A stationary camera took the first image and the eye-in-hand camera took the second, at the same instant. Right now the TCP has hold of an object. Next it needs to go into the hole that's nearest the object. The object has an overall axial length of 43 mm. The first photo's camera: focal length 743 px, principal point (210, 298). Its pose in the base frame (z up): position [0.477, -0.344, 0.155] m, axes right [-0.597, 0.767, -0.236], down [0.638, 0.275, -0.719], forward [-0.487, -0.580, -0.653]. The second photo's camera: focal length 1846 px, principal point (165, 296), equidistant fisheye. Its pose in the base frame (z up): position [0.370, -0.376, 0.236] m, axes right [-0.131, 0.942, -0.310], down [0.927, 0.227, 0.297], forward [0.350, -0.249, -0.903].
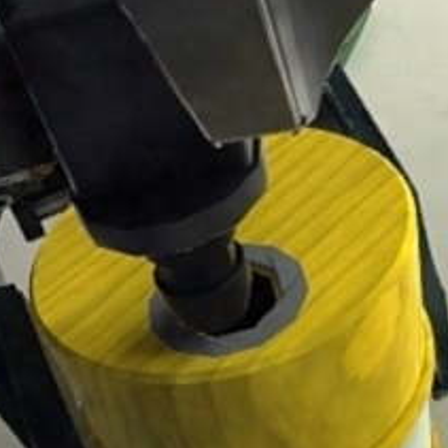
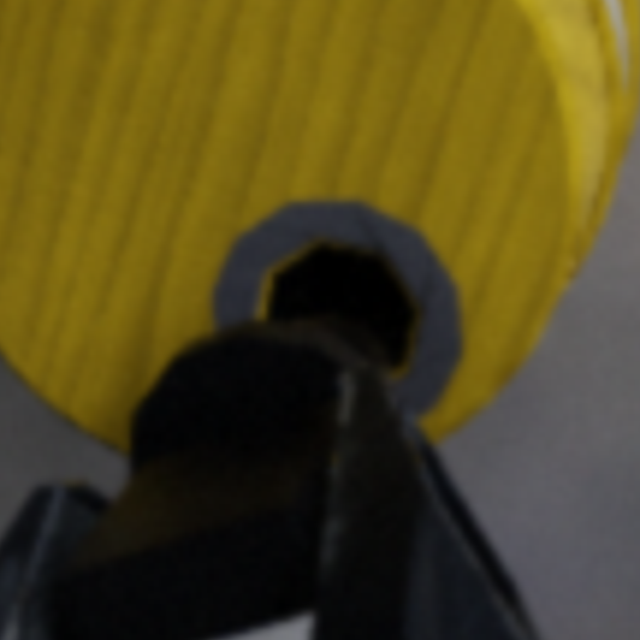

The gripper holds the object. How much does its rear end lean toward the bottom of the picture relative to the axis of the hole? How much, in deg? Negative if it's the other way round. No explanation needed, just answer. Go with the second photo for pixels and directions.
1
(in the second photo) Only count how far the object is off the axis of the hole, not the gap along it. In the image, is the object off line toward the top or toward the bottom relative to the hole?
Toward the bottom
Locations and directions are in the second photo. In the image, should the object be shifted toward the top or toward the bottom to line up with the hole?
Toward the top
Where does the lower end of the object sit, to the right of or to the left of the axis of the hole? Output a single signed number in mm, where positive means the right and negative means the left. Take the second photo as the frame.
0.3
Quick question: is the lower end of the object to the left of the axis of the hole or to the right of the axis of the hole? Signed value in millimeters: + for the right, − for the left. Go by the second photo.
0.3
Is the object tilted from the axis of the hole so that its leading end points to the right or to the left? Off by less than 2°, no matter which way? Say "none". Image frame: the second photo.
none
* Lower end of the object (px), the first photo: (213, 307)
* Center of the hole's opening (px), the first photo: (226, 296)
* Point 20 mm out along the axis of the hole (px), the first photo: (189, 174)
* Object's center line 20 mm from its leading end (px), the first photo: (171, 185)
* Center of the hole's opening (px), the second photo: (336, 323)
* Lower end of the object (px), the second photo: (334, 367)
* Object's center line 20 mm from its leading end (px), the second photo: (276, 460)
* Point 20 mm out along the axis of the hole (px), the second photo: (277, 404)
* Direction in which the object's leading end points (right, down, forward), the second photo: [0.31, -0.32, 0.90]
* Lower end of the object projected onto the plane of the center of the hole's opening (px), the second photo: (338, 362)
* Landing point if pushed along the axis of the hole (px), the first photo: (215, 314)
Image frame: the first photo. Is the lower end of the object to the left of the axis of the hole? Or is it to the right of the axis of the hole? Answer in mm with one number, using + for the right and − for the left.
-2.2
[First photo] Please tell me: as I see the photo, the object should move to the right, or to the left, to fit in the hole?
To the right
